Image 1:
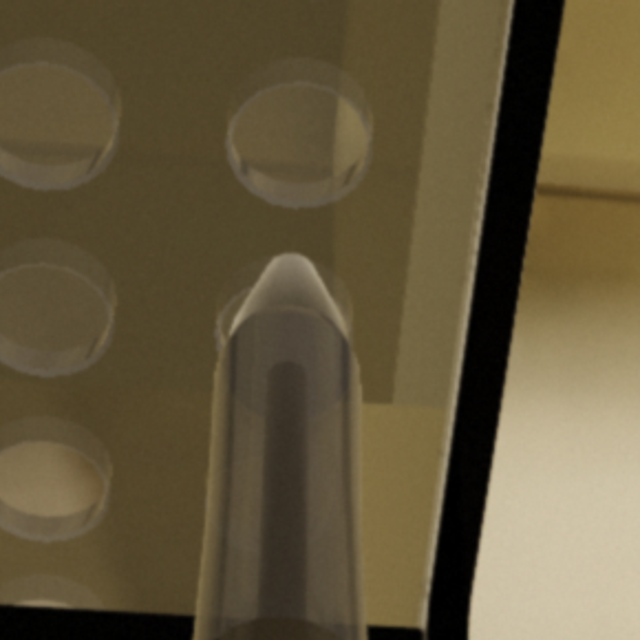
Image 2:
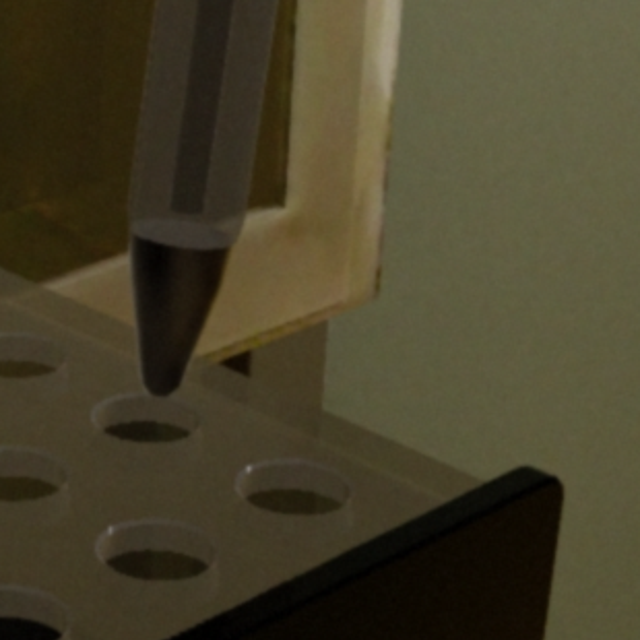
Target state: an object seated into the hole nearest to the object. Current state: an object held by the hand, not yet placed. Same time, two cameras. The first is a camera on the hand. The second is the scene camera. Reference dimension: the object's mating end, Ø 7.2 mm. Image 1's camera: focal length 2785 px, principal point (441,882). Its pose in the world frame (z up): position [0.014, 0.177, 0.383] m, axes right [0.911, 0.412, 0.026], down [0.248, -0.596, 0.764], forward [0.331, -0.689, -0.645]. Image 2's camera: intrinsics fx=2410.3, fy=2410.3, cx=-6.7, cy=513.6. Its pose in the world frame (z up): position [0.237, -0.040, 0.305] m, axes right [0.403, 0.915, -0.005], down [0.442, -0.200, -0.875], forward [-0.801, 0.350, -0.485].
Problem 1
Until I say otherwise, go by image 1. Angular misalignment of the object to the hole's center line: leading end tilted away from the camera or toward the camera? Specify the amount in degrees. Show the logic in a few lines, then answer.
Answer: If it were straight, the object would be seen about 37° from end-on
It's seen about 27° from end-on
Its rear end leans 37 - 27 = 10° toward the camera, so its leading end points away from the camera
Answer: Away, 10 degrees

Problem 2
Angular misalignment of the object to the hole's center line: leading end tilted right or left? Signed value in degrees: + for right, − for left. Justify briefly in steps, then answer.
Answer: Leading end at (290,269)
30 mm back along its center line: (285,474)
If it were straight, that would be at (287,535)
The difference has a component of 2.3 px left
At about 14.42 px/mm, that's 2.3 / 14.42 = 0.2 mm
Its rear end leans asin(0.2 / 30) = 0° that way
Answer: 0

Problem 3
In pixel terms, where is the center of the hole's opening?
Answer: (299,145)

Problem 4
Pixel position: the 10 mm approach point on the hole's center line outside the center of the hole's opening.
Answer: (299,221)

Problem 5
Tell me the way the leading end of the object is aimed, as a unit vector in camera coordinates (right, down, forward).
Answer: [-0.03, -0.64, 0.77]

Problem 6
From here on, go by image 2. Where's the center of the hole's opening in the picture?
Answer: (157,549)

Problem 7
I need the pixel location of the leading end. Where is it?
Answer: (158,392)

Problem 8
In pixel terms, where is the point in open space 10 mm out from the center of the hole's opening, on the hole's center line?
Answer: (160,455)

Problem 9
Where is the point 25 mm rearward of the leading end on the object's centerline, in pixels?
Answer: (198,122)

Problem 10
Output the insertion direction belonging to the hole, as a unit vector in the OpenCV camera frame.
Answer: [0.01, 0.87, 0.48]

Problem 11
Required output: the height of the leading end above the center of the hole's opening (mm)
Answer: 16.2 mm

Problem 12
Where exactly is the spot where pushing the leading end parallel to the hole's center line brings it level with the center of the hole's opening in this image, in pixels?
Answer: (154,547)

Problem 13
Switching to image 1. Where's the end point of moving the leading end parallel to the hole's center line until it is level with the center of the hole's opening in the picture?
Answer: (292,144)

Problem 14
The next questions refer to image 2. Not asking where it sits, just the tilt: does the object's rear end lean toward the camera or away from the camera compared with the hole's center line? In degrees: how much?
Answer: Away, 8 degrees

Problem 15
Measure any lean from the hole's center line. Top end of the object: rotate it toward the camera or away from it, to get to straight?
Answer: Toward
